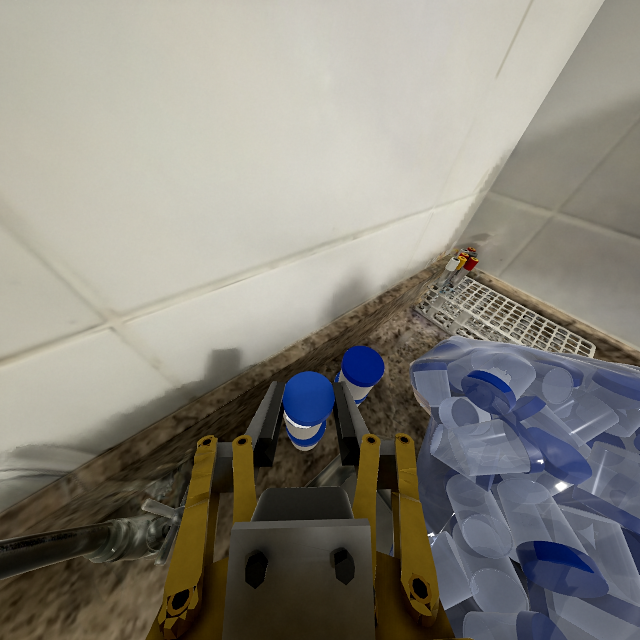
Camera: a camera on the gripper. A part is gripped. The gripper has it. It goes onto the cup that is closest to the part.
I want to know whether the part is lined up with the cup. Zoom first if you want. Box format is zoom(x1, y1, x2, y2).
zoom(260, 370, 360, 470)
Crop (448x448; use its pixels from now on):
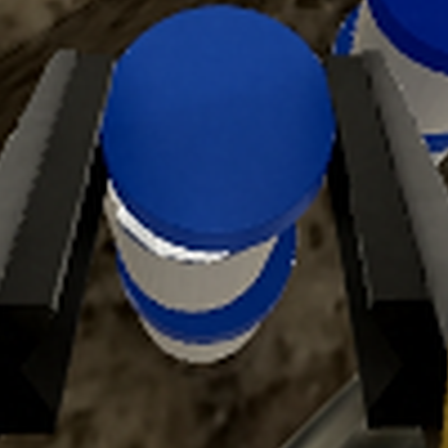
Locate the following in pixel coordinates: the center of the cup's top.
(200,150)
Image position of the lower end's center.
(218,131)
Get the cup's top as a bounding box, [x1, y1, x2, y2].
[103, 60, 293, 252]
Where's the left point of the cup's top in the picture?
(104,144)
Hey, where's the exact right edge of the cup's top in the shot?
(295,155)
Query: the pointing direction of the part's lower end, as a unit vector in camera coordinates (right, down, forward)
[-0.05, 0.70, 0.72]
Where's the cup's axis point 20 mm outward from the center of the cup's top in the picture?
(201,113)
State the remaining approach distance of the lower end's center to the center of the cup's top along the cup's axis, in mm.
Hard to tell from this far: probably 0 to 15 mm. A closer look would help.
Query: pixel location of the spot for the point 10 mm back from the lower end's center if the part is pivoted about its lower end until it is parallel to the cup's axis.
(220,112)
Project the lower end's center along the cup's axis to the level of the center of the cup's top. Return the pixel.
(216,148)
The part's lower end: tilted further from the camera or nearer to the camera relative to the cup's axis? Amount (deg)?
nearer, 3 degrees
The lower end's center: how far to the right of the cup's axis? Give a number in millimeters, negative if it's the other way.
3.4
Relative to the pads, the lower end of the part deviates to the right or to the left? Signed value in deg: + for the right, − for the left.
-1
